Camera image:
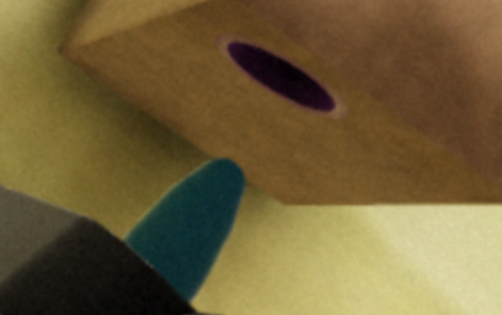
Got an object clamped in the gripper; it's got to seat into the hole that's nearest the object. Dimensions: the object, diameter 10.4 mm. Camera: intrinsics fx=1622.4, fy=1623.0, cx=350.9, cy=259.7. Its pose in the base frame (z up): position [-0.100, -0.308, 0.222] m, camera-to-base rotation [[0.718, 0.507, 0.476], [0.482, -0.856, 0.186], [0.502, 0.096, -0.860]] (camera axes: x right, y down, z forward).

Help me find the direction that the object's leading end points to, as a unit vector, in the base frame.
[0.17, 0.98, -0.15]

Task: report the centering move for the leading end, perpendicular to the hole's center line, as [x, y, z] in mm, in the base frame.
[-0.3, 0.0, -0.2]

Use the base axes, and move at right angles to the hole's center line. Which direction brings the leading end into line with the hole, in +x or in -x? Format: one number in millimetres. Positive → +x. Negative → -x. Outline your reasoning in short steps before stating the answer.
Move right ≈ -0.4 mm, along [0.92, 0.00, 0.40]
Move away from the camera ≈ 0.0 mm, along [0.40, 0.00, -0.92]
x: -0.4 × 0.92 + 0.0 × 0.4 = -0.4 mm
Answer: -0.4

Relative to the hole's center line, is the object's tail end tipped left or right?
Left

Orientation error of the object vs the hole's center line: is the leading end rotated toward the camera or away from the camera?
Away

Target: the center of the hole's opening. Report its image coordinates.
(281, 77)

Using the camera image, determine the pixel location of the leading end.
(231, 167)

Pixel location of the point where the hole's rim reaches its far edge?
(273, 90)

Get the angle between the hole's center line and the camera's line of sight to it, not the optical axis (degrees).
75°

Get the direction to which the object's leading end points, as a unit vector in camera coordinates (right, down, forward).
[0.52, -0.77, 0.38]

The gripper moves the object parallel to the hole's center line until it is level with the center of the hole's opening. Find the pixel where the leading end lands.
(283, 78)

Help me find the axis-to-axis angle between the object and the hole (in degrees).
13°
